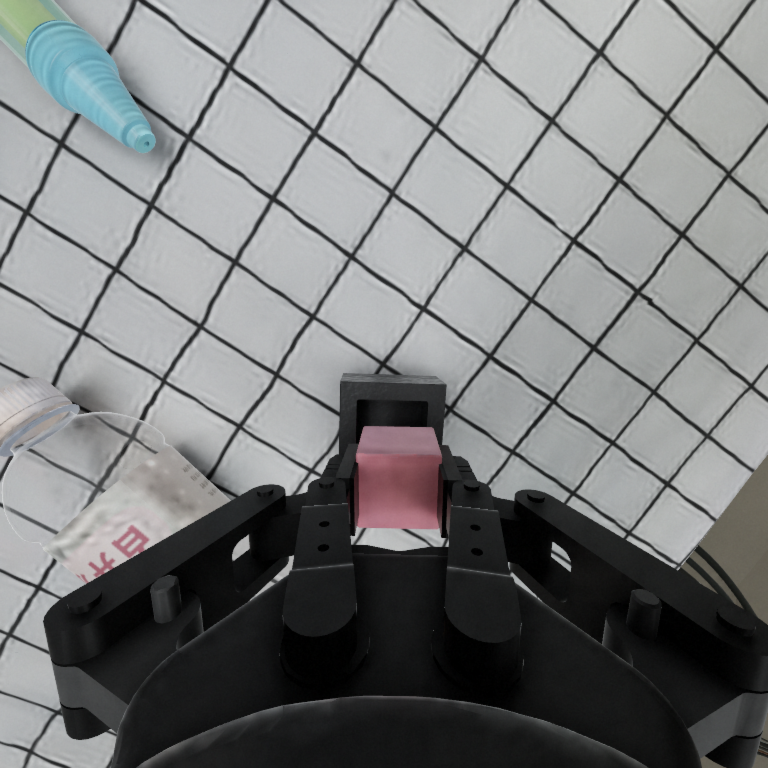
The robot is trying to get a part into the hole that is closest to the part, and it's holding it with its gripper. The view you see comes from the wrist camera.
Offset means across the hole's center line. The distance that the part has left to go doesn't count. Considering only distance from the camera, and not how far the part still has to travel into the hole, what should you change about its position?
Move it closer to the camera
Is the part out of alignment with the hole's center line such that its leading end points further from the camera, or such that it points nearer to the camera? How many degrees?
1 deg nearer
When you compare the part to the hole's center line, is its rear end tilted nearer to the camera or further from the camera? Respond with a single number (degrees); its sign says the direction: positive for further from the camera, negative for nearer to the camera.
+1
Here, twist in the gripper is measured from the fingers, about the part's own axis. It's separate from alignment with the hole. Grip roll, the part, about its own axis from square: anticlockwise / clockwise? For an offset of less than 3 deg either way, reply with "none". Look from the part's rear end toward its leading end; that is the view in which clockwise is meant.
none
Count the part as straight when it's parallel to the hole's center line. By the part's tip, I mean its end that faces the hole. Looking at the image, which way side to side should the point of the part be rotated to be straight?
Left
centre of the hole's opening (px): x=391, y=433
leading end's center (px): x=397, y=457
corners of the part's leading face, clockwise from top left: x=363, y=425, x=433, y=426, x=431, y=489, x=363, y=487
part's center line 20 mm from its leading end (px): x=398, y=477
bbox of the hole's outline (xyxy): [354, 399, 428, 467]
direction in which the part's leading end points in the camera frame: [0.03, -0.21, 0.98]
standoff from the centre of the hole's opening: 12.3 mm
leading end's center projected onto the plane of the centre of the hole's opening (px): x=395, y=448
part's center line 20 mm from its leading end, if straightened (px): x=402, y=476
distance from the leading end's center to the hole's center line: 8.2 mm
